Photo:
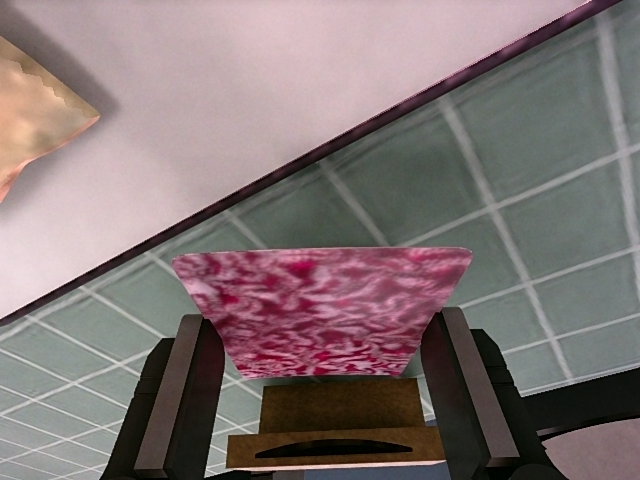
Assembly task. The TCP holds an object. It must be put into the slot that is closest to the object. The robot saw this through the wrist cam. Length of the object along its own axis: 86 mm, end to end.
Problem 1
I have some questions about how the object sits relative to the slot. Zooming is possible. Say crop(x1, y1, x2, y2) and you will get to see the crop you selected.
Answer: crop(160, 170, 470, 480)
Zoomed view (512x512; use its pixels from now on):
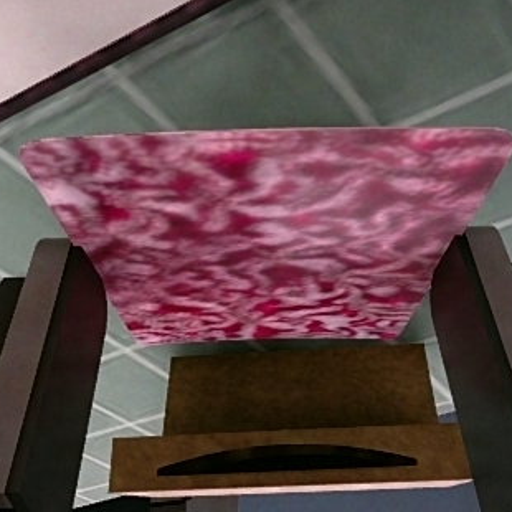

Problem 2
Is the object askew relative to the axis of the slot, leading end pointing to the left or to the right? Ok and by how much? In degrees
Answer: Left, 6.4°

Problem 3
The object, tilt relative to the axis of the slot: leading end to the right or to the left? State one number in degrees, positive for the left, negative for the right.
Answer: +6.4

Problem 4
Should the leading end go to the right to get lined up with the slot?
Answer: Yes

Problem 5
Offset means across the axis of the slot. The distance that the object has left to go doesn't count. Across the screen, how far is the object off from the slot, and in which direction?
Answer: 1.1 mm to the left

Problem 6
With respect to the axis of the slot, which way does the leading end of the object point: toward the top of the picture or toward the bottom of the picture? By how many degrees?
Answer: Down, 2.2°

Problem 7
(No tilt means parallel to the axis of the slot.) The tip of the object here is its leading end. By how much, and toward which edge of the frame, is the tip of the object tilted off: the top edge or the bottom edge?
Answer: 2.2° toward the bottom edge

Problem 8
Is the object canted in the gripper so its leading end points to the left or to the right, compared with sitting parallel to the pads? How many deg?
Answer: Left, 0.1°

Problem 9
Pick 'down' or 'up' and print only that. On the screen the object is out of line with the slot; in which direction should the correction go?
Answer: down
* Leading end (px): [268, 339]
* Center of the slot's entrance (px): [284, 457]
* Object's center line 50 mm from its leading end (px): [268, 254]
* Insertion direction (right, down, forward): [0.12, 0.51, 0.85]
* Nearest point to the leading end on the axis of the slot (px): [273, 448]
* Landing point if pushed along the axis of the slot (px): [279, 361]
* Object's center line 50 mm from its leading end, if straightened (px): [232, 267]
